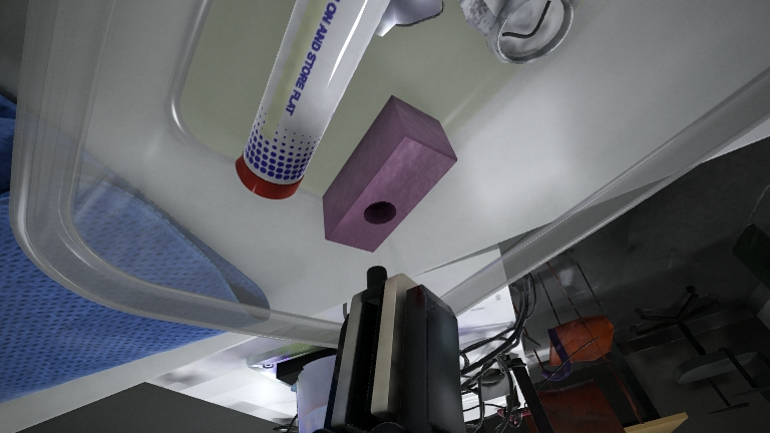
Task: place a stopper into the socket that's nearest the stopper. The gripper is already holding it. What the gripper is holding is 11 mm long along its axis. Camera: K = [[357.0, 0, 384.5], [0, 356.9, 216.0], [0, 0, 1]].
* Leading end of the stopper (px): (376, 269)
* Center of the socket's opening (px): (380, 213)
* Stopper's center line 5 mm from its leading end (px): (377, 284)
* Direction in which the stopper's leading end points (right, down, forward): [-0.10, -0.78, 0.61]
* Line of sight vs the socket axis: 47.2 degrees

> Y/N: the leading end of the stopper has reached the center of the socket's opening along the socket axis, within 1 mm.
No
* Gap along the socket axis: 19.9 mm
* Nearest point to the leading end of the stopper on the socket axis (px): (390, 261)
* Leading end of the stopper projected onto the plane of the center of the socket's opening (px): (367, 221)

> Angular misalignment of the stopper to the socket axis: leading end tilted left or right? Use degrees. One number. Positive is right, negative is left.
4.0

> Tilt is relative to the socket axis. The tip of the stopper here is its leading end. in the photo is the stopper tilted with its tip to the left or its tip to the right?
right

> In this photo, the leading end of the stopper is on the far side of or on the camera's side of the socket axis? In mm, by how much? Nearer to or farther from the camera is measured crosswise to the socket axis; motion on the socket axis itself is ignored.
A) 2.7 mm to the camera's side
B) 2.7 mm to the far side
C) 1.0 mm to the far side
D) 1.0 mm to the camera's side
B

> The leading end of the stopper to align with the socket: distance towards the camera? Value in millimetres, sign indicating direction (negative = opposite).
2.7

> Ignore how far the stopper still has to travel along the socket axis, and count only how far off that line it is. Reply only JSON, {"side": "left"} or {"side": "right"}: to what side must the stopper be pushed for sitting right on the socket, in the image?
{"side": "right"}

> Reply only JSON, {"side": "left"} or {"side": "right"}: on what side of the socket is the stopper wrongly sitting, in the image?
{"side": "left"}
